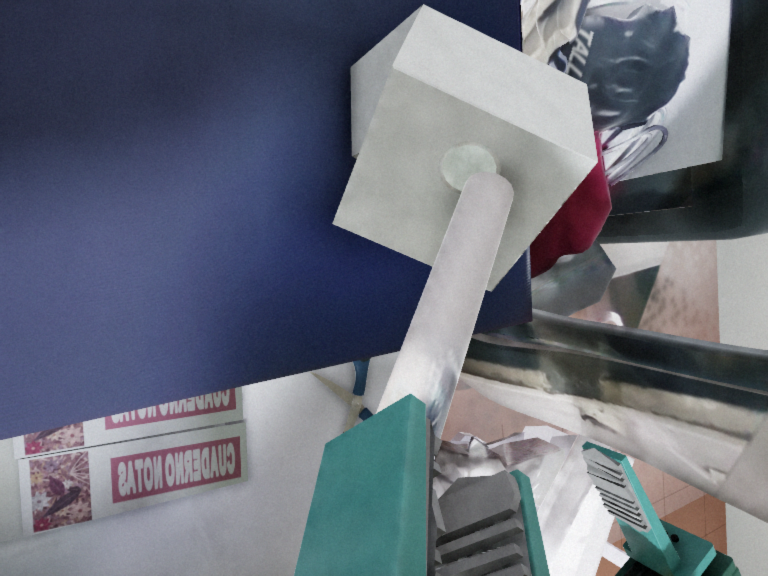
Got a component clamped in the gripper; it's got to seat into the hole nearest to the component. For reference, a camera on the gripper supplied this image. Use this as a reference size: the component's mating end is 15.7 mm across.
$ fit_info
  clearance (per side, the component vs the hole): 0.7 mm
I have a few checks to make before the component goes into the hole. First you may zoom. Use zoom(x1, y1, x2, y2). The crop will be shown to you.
zoom(400, 90, 650, 340)
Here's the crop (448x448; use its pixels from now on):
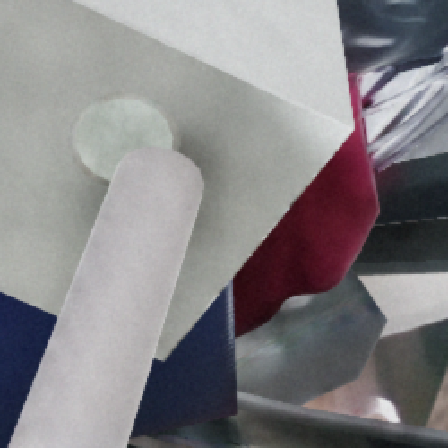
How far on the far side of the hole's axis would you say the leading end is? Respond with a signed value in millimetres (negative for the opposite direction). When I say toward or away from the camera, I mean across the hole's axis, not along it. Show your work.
Leading end at (159, 181), hole at (123, 142)
Gap along the axis ≈ 4.4 mm
Pushed straight in, it lands at (160, 168)
Its miss has a component of 21.3 px to the far side
Scale that way ≈ 4.8 px/mm
Offset = 21.3 / 4.8 = 4.4 mm
Answer: +4.4
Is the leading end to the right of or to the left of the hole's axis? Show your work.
Leading end at (159, 181), hole at (123, 142)
Gap along the axis ≈ 4.4 mm
Pushed straight in, it lands at (160, 168)
Its miss has a component of 40.5 px right
Scale that way ≈ 5.61 px/mm
Offset = 40.5 / 5.61 = 7.2 mm
Answer: Right
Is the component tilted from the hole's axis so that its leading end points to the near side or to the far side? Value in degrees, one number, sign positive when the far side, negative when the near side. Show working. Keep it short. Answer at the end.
Leading end at (159, 181)
50 mm back along its center line: (81, 406)
If it were straight, that would be at (133, 383)
The difference has a component of 35.4 px to the far side
At about 4.67 px/mm, that's 35.4 / 4.67 = 7.6 mm
Its tail end leans asin(7.6 / 50) = 9° that way, so its leading end points to the near side
Answer: -9
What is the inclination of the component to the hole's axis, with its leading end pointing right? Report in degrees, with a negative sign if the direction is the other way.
+8
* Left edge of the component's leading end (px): (115, 172)
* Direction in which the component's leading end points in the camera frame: [0.34, -0.77, 0.54]
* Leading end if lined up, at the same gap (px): (121, 155)
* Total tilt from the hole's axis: 12°
